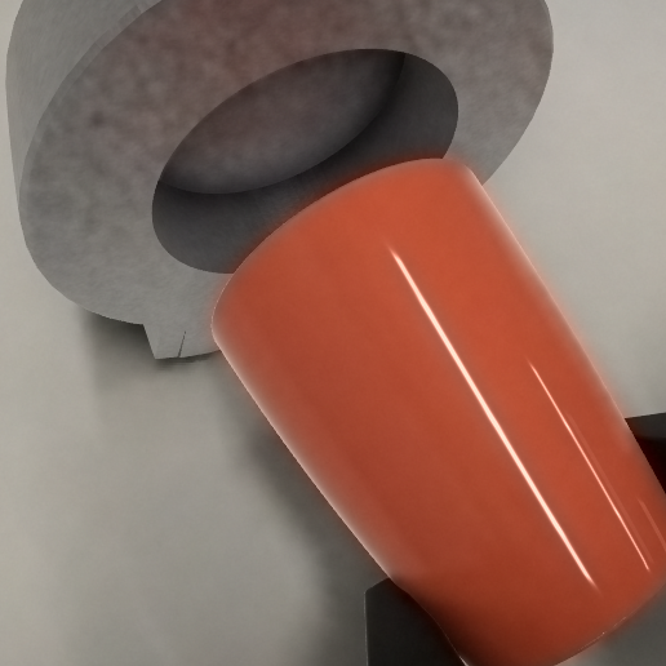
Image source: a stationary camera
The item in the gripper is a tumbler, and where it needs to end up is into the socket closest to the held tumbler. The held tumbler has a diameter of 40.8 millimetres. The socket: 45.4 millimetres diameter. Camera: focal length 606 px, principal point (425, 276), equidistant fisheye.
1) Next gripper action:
Tilt the tumbler's tail end 5.5° to the left, pivoting on its leading end. Shift the tumbler 3.6 mm nearer to the camera. Then push it straight in.
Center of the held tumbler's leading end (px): (349, 265)
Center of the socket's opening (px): (313, 178)
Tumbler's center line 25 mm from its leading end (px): (455, 423)
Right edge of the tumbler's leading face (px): (475, 186)
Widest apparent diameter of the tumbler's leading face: 307 px
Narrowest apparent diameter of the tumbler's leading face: 120 px
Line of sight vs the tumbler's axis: 68.0°
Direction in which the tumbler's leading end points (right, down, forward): [-0.55, -0.78, 0.29]
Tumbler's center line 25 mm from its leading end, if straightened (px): (438, 432)
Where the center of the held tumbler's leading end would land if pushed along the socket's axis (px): (313, 193)
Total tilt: 5.7°
